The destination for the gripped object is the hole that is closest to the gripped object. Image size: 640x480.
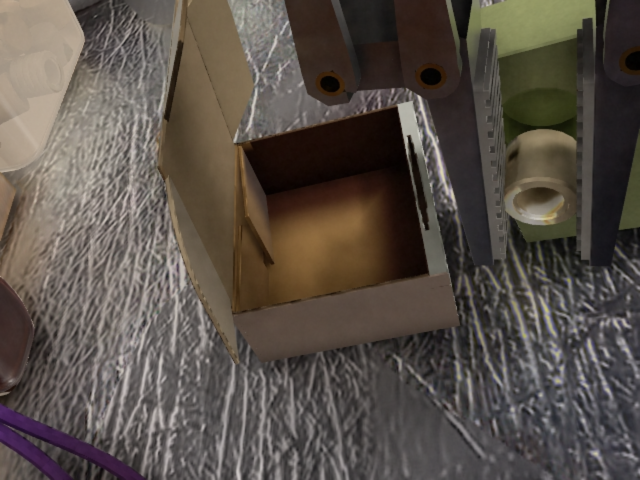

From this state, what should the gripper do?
Move the gripped object 5.6 mm nearer to the camera. Then push it straight in.
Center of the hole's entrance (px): [542, 121]
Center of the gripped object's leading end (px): [543, 152]
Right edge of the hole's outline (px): [591, 120]
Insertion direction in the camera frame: [0.19, -0.81, 0.56]
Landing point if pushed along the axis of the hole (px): [543, 137]
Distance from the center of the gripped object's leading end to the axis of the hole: 5.6 mm
